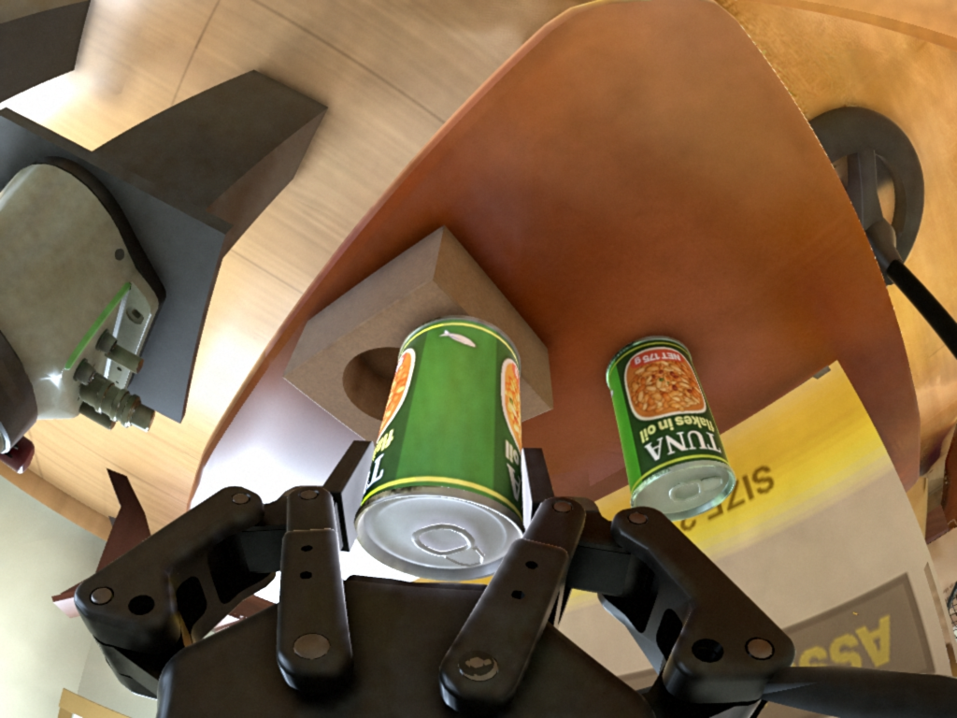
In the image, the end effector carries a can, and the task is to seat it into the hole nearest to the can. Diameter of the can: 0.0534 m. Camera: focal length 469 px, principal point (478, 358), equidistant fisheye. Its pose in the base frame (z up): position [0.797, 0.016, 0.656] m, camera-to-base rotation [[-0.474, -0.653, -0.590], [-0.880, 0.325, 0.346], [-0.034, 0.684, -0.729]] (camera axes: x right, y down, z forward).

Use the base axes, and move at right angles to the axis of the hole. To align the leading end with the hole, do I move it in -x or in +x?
-x
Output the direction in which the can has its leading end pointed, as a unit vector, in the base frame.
[-0.09, 0.04, -0.99]
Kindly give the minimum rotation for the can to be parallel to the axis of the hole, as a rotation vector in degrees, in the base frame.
[-2, -5, 0]
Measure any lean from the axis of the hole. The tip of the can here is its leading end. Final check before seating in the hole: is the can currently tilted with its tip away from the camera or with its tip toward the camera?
It is tilted with its tip 6° away from the camera.
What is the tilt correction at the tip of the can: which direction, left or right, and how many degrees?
Left, 2°
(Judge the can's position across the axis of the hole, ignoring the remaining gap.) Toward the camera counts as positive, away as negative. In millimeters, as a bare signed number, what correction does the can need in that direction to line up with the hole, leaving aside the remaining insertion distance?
-25.7
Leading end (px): (459, 366)
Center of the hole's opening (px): (397, 389)
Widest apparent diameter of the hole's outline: 113 px
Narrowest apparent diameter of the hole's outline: 76 px
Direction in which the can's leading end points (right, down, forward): [0.04, -0.61, 0.79]
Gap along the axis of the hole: 4.0 mm
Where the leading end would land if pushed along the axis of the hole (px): (459, 360)
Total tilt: 6°
